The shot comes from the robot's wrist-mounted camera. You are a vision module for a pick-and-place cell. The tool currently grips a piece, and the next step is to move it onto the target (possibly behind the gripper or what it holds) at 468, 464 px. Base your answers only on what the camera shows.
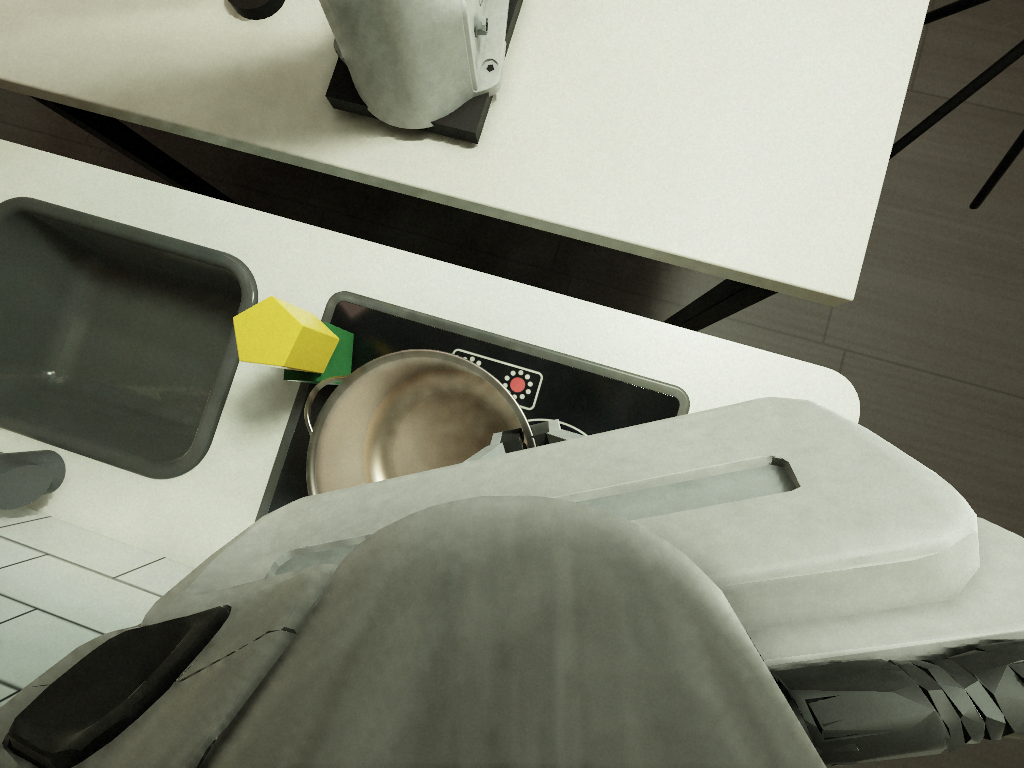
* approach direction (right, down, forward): [0.06, 0.07, 1.00]

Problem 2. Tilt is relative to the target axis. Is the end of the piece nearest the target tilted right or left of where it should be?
right

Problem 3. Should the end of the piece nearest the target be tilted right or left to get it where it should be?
left
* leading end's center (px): (451,455)

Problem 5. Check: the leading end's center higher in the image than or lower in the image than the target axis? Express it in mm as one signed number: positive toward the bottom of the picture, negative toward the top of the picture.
-10
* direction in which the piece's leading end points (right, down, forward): [0.17, 0.03, 0.99]
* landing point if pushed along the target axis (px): (462,449)
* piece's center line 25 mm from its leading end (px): (437,462)

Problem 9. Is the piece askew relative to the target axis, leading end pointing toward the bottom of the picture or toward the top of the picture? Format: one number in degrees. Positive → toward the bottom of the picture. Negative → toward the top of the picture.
-2
